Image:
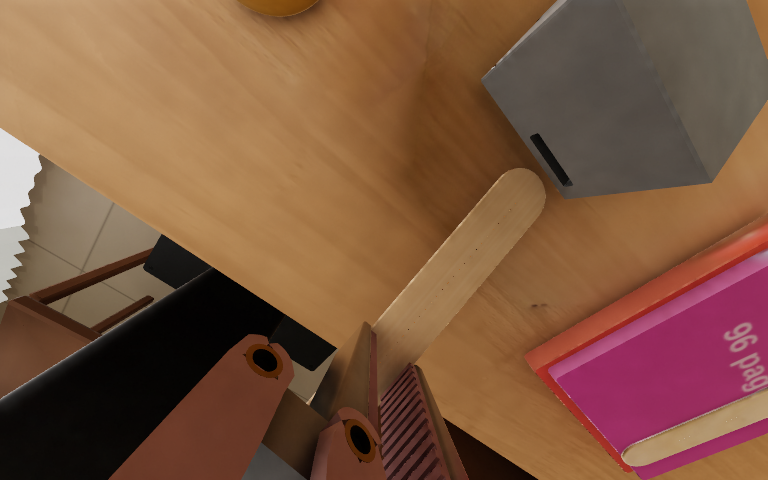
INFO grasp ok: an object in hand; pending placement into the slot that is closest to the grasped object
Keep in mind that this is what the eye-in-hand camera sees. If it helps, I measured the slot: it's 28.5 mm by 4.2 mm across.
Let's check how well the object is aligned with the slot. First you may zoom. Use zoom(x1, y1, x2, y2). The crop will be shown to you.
zoom(390, 80, 660, 350)
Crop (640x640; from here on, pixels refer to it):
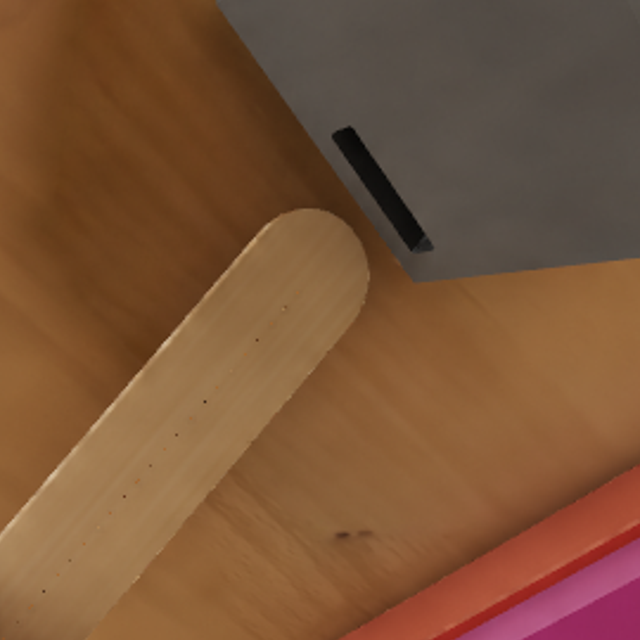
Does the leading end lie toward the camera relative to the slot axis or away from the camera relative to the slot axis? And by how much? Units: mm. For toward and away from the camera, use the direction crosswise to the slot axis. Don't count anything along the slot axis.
7.6 mm away
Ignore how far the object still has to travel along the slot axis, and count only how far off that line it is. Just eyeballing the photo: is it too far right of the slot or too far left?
It's too far left.
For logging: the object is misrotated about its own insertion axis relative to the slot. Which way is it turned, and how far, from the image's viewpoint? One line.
counterclockwise 3 degrees
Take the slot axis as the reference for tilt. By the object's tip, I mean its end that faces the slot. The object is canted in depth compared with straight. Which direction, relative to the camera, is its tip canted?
Toward the camera
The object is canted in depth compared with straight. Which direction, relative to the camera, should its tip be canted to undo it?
Away from the camera
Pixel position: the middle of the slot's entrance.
(383, 193)
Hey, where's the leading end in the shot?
(348, 229)
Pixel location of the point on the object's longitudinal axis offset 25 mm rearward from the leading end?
(264, 327)
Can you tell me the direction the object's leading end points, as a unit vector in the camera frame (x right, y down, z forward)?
[0.66, -0.75, 0.04]
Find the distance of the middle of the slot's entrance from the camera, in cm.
12.4 cm
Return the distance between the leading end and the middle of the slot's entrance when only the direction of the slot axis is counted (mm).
3.4
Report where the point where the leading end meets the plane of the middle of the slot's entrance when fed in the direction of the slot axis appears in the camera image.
(359, 216)
